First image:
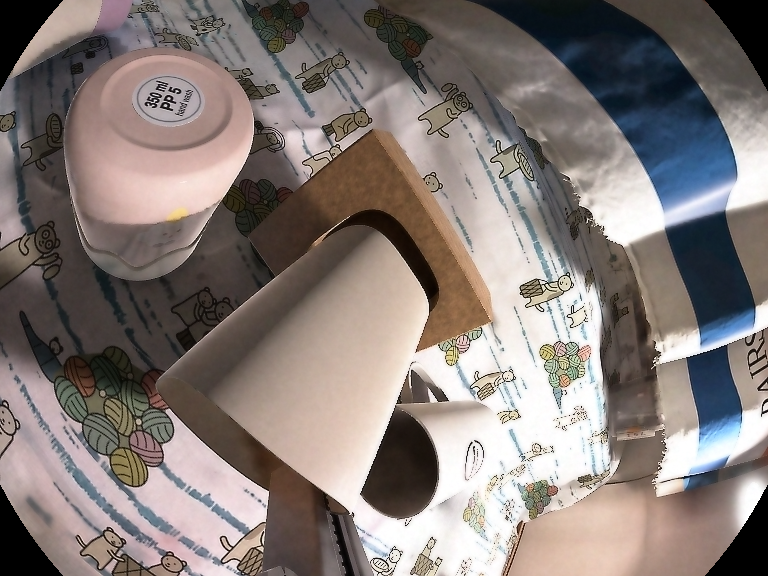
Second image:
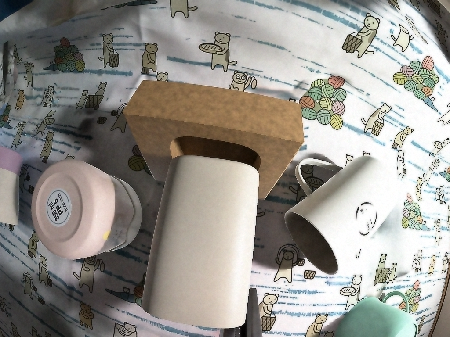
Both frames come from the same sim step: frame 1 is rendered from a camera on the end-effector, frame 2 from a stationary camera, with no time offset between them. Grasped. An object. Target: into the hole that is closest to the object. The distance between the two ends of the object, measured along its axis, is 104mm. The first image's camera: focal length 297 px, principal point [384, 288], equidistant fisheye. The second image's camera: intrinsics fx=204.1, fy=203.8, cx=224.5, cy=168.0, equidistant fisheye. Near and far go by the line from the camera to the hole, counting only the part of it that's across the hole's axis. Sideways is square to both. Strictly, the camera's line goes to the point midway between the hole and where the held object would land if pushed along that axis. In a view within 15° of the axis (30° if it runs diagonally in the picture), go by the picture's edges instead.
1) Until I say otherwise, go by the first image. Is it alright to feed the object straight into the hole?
Not yet. Tilt the object's rear end 8 deg to the near side, pivoting on its leading end. Move the object 0.0039 m to the near side. Then guide it straight in.

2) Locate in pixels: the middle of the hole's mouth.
[367, 280]

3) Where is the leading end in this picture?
[361, 289]

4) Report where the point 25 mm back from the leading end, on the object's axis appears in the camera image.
[340, 316]

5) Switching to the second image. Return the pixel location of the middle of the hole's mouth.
[214, 165]

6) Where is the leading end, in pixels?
[214, 173]

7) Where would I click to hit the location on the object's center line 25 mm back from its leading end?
[209, 204]

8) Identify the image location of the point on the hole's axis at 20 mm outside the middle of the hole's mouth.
[209, 189]

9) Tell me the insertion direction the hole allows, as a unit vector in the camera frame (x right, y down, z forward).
[0.16, -0.86, 0.48]

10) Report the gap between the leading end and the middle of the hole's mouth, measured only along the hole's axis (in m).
0.0051

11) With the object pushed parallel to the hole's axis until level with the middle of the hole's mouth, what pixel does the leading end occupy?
[215, 168]

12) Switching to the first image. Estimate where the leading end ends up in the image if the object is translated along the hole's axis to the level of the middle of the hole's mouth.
[364, 285]

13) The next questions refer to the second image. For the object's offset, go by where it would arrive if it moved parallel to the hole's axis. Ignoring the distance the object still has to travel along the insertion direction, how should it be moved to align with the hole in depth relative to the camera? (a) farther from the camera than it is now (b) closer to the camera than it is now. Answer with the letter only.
b

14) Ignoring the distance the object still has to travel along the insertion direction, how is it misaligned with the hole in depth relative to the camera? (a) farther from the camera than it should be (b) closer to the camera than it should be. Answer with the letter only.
a
